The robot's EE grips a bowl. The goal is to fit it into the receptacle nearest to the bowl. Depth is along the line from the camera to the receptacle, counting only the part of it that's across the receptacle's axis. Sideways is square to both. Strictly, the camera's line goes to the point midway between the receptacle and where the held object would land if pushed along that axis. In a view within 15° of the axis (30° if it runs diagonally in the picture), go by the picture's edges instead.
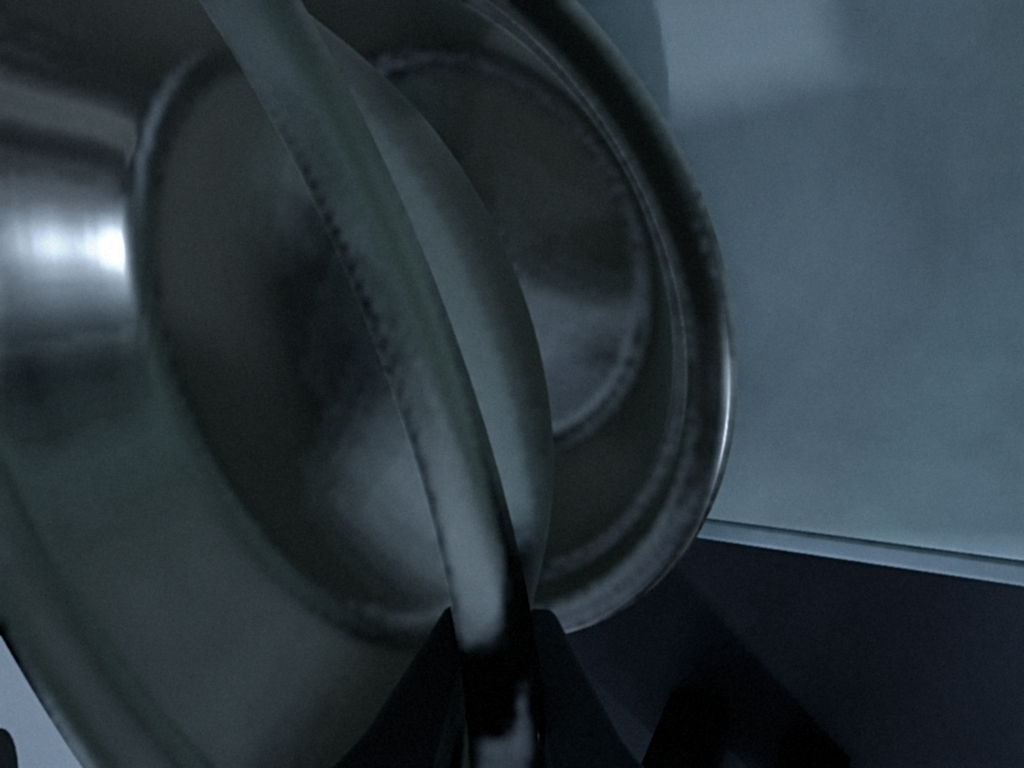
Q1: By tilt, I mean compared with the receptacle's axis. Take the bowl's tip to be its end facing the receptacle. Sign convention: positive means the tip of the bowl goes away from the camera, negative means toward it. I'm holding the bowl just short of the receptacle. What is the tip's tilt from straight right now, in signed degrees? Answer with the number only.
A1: -4.0
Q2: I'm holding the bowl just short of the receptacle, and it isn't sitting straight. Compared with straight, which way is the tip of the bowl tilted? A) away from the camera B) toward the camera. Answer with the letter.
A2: B
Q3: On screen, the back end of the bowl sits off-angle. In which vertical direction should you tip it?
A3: Down
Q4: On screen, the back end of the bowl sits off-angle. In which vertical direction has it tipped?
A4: Up
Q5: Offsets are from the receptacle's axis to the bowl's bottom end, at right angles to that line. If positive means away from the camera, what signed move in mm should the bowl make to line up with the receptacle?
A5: +23.5 mm
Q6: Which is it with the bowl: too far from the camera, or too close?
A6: Too close to the camera, 23.5 mm.
